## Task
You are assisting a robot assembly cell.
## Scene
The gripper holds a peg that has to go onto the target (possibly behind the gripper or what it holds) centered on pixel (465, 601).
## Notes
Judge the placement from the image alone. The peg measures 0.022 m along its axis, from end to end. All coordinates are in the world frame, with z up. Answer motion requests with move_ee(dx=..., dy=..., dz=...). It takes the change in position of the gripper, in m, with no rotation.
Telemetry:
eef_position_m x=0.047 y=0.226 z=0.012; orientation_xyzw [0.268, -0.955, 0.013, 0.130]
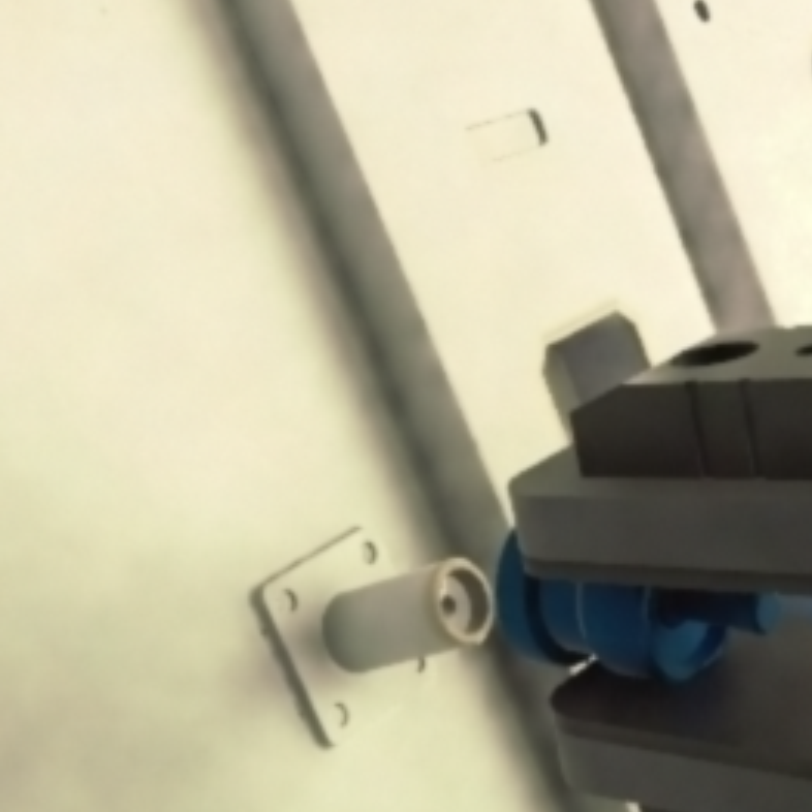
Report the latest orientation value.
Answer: [0.268, -0.955, 0.013, 0.130]

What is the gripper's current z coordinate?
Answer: 0.012

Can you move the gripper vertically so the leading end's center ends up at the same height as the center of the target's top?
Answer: move_ee(dx=0.000, dy=0.000, dz=-0.012)

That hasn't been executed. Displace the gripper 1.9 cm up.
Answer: move_ee(dx=0.000, dy=0.000, dz=0.019)
